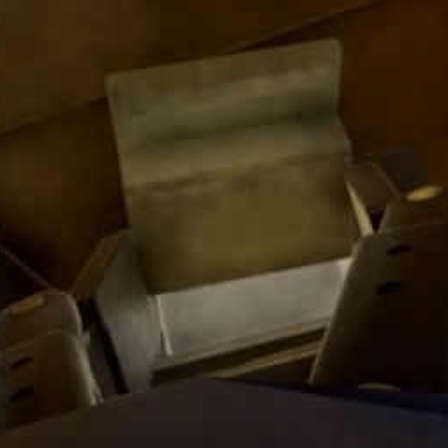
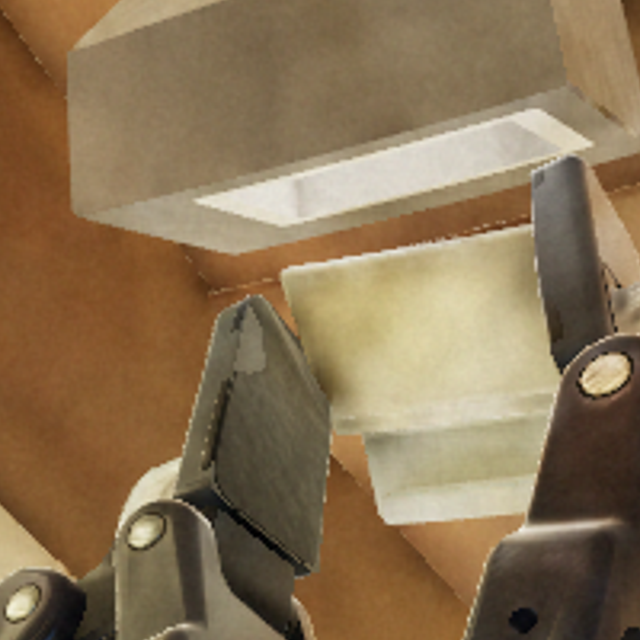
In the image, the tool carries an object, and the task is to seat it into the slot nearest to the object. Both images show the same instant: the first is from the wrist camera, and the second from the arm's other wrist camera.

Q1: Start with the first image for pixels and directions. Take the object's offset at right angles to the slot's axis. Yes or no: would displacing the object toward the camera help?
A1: Yes

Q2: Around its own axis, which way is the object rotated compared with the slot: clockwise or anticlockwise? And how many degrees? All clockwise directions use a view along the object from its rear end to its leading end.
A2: 2° clockwise

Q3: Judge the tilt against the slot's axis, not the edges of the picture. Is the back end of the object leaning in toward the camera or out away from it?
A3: away

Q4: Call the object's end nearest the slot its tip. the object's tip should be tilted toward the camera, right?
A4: no

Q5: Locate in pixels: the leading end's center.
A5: (239,240)

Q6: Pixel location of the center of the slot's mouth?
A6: (259,282)

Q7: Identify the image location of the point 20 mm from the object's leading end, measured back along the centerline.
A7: (237,176)

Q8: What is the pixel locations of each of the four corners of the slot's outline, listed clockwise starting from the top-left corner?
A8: (148,262), (342,215), (375,303), (168,356)

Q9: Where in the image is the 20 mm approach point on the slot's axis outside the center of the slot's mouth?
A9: (260,244)

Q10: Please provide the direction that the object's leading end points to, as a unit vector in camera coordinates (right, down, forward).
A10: [0.05, 0.75, 0.66]

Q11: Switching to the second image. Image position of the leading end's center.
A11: (439,240)

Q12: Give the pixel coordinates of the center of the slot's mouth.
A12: (393,175)

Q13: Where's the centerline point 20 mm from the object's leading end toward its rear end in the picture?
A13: (467,375)

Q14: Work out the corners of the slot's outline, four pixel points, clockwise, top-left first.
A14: (222,197), (511,119), (563,150), (298,219)

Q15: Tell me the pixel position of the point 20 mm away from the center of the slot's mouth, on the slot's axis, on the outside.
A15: (414,313)

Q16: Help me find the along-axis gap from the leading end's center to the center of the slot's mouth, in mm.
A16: 9.3

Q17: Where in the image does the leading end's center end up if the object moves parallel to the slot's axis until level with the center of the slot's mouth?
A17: (429,178)

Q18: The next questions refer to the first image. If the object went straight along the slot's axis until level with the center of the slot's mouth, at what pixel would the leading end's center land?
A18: (239,258)

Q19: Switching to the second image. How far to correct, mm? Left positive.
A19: 5.0 mm

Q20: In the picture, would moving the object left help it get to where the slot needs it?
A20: Yes
